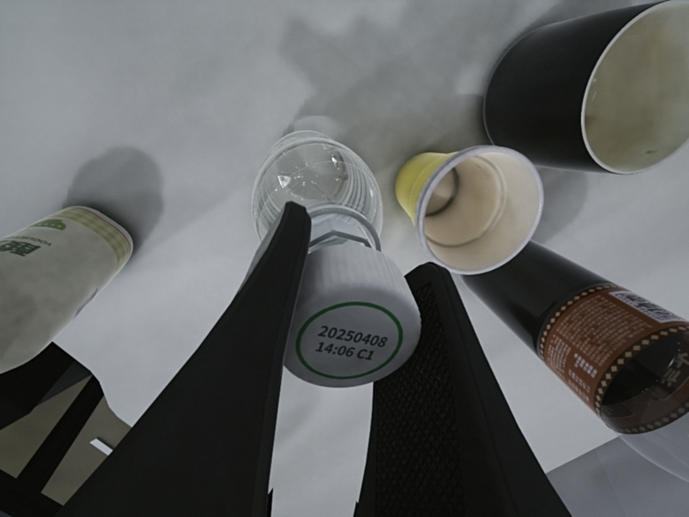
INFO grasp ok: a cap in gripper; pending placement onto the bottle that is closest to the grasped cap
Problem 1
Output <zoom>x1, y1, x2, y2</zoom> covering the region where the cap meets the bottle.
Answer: <zoom>240, 200, 440, 400</zoom>
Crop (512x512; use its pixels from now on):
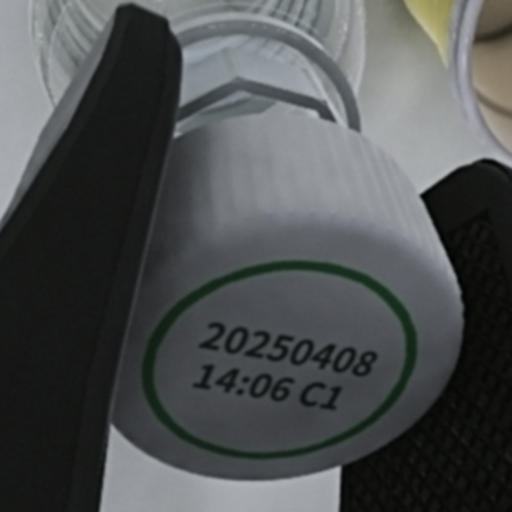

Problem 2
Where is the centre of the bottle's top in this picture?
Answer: (248, 192)

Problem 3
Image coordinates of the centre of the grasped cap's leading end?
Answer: (261, 254)

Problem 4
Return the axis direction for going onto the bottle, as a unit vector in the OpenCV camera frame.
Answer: [-0.15, -0.39, 0.91]

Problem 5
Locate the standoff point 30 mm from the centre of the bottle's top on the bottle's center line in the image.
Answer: (301, 364)

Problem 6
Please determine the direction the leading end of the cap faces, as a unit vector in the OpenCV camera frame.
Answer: [-0.12, -0.54, 0.84]

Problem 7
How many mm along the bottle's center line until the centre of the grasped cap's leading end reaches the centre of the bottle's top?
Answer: 13.3 mm

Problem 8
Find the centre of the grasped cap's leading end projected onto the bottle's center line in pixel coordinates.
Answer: (267, 254)

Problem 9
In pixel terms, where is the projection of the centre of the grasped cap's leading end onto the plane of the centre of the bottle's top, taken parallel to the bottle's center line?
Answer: (242, 192)

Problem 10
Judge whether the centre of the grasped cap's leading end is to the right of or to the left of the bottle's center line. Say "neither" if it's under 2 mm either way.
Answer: neither

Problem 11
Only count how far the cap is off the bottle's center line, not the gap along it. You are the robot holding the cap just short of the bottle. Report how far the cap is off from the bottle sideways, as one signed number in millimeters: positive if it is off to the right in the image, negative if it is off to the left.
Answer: -0.6 mm

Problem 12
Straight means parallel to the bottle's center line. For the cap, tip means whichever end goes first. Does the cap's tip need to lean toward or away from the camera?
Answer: It needs to lean away from the camera.

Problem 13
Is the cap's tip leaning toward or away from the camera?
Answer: It's leaning toward the camera.

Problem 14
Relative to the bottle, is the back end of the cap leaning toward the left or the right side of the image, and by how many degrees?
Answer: Toward the left side, 4 degrees

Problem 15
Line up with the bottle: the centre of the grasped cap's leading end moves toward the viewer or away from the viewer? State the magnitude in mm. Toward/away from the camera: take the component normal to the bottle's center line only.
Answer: away, 0.2 mm
